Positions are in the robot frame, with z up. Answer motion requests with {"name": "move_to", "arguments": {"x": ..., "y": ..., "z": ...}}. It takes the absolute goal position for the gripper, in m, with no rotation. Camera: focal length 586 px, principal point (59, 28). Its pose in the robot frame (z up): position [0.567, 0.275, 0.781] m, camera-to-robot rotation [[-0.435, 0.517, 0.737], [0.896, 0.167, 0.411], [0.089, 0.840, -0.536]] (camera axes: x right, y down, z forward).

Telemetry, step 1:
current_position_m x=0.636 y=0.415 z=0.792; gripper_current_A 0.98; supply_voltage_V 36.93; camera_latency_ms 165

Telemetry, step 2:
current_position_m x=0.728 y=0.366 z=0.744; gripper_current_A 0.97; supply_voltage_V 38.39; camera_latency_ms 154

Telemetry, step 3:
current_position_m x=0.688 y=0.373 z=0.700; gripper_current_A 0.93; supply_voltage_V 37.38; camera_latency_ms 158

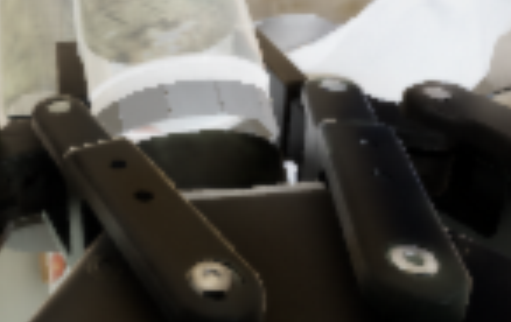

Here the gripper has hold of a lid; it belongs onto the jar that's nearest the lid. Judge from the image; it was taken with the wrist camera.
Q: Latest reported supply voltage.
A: 37.38 V
